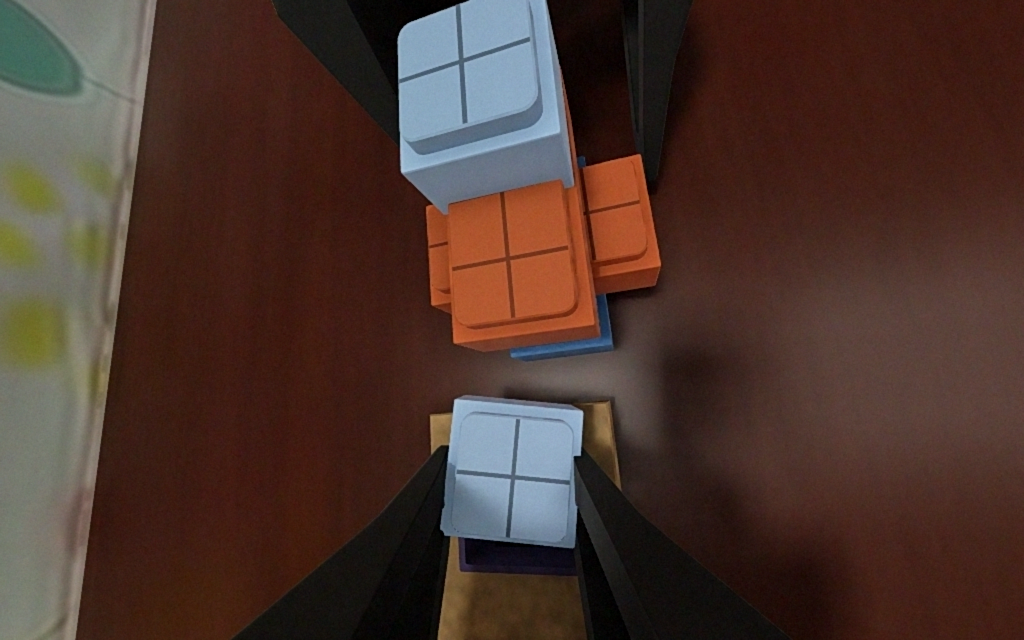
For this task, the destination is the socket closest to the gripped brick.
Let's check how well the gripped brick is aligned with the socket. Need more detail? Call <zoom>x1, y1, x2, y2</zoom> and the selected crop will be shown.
<zoom>330, 200, 770, 640</zoom>
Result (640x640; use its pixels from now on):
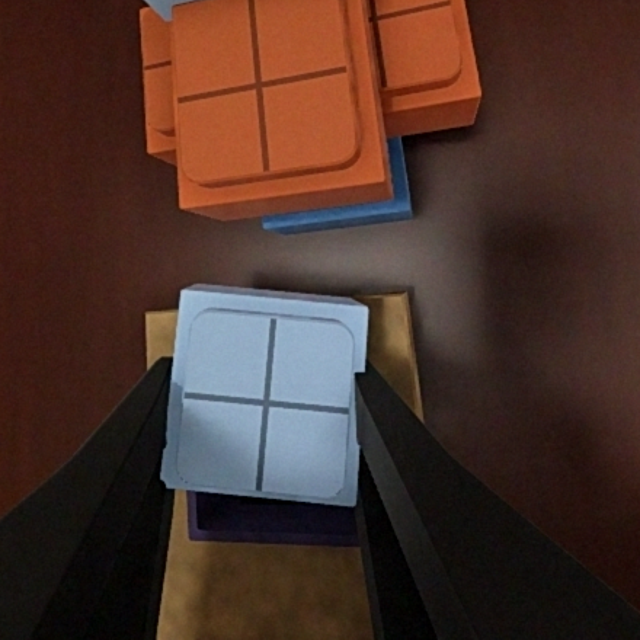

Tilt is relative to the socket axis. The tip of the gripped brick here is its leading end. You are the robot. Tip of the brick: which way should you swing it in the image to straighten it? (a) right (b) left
a

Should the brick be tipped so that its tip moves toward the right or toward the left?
Its tip should move toward the right.

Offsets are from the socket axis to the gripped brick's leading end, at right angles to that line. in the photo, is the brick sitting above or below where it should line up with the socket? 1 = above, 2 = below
1

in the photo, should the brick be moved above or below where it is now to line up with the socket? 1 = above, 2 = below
2

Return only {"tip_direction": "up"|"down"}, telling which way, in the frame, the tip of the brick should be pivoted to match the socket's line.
{"tip_direction": "down"}

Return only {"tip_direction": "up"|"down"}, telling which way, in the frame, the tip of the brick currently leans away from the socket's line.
{"tip_direction": "up"}

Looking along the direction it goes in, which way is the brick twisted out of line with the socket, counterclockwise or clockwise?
It's twisted 10° clockwise out of line.

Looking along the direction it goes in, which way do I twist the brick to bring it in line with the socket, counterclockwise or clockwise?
Twist it 10° counterclockwise.

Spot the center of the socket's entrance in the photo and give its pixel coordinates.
x=272, y=438

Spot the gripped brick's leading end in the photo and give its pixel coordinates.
x=266, y=371

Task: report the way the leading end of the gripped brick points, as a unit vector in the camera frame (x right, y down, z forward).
[0.01, 0.14, 0.99]

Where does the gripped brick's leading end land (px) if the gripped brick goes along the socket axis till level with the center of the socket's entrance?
x=275, y=366
